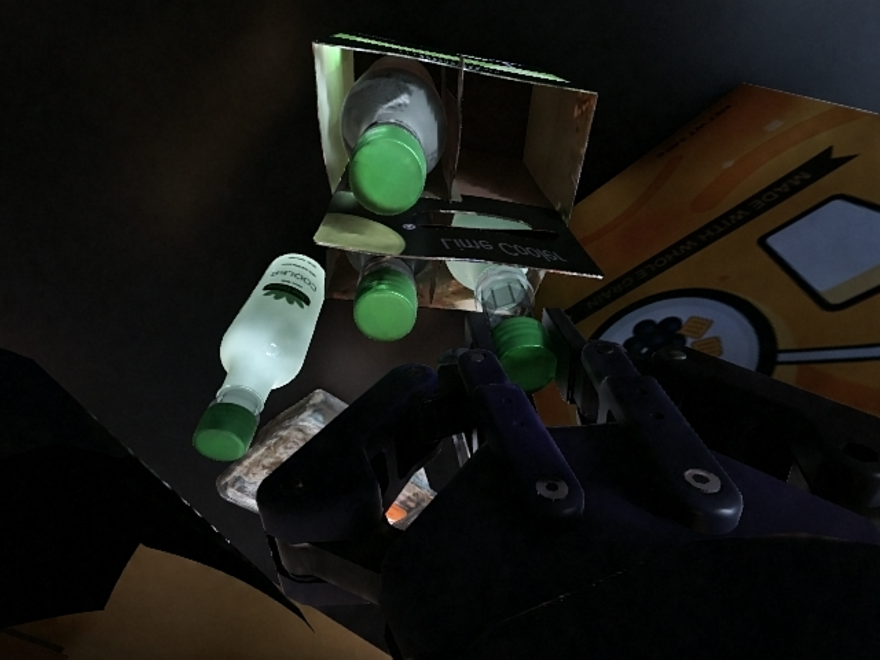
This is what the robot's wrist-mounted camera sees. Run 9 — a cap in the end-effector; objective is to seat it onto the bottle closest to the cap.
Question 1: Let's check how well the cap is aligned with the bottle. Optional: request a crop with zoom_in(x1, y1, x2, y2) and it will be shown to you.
zoom_in(450, 290, 590, 430)
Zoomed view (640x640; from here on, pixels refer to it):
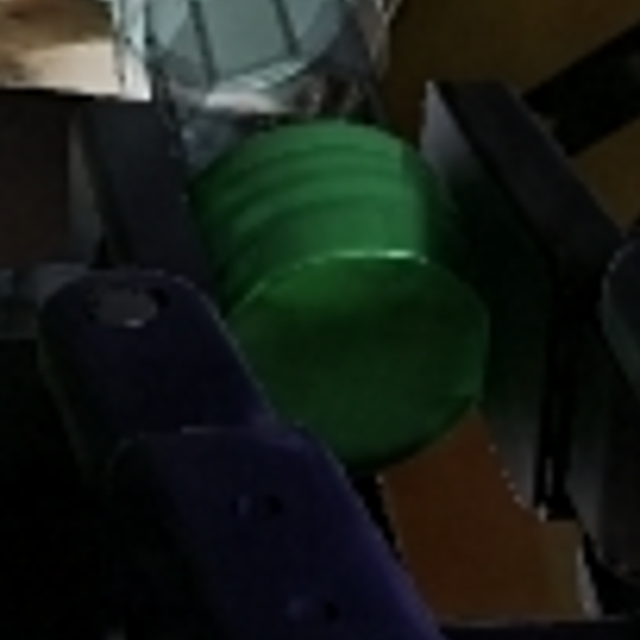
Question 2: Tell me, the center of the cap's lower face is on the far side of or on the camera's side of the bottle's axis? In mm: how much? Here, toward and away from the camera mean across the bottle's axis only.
Far side, 4 mm
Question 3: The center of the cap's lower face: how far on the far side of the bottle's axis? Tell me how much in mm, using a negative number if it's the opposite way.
4
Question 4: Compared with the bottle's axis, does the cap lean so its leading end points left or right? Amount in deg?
Left, 1 degree
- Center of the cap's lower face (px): (302, 237)
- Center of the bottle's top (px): (280, 148)
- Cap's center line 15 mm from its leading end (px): (339, 354)
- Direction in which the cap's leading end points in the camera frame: [-0.06, -0.60, 0.80]
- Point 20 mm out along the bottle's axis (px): (322, 290)
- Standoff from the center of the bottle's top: 8 mm
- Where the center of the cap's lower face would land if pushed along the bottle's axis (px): (285, 180)
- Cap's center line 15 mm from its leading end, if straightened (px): (335, 351)
